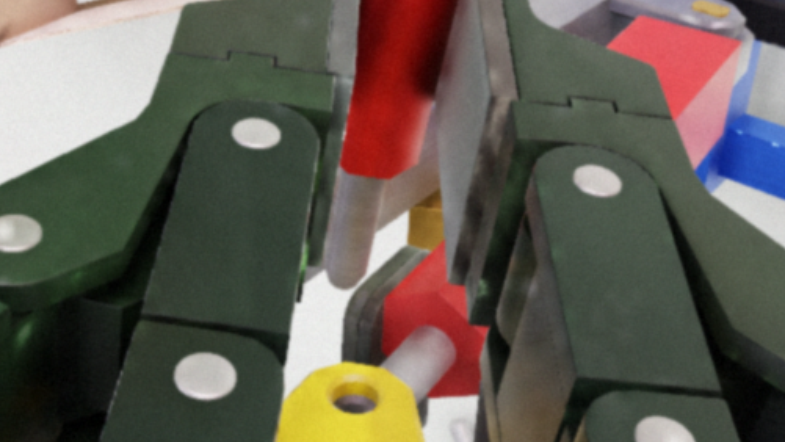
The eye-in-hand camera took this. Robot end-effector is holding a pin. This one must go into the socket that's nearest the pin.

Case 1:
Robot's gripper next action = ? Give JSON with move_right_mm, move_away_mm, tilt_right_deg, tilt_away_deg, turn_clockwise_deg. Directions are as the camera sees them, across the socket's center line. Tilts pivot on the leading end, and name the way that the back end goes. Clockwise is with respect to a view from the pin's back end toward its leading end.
{"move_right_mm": 2.6, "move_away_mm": -14.7, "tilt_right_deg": -6, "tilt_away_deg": 14, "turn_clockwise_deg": 0}
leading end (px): (343, 277)
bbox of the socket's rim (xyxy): [330, 378, 379, 411]
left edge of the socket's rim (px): (330, 393)
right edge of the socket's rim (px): (380, 396)
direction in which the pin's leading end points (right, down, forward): [-0.12, 0.70, 0.70]
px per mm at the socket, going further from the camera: 5.0
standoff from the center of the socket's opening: 8.4 mm
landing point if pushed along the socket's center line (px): (340, 325)
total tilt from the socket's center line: 15°
